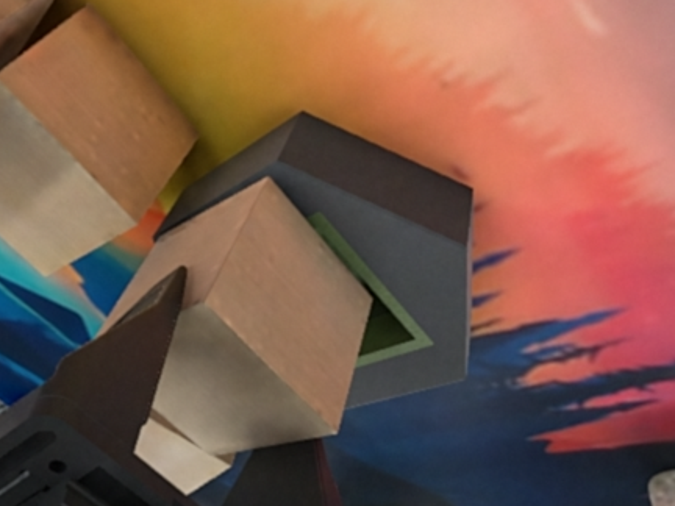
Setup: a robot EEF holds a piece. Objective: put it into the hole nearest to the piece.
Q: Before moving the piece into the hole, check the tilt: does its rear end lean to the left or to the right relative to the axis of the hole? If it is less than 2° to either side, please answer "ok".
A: ok

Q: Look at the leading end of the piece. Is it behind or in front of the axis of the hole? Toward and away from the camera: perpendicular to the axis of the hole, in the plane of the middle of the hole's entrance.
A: In front

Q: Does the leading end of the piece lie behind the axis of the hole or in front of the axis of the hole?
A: In front

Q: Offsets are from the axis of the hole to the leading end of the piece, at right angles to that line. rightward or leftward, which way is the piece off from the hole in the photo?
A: leftward

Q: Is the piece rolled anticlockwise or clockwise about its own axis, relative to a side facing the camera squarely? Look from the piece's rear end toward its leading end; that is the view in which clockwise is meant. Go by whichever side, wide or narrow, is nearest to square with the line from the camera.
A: Clockwise
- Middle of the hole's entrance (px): (308, 309)
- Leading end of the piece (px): (263, 266)
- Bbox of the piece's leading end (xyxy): [159, 175, 373, 336]
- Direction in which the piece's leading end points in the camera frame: [0.31, -0.68, 0.67]
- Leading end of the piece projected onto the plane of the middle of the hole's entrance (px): (265, 262)
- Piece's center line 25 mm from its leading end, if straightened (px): (242, 314)
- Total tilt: 1°
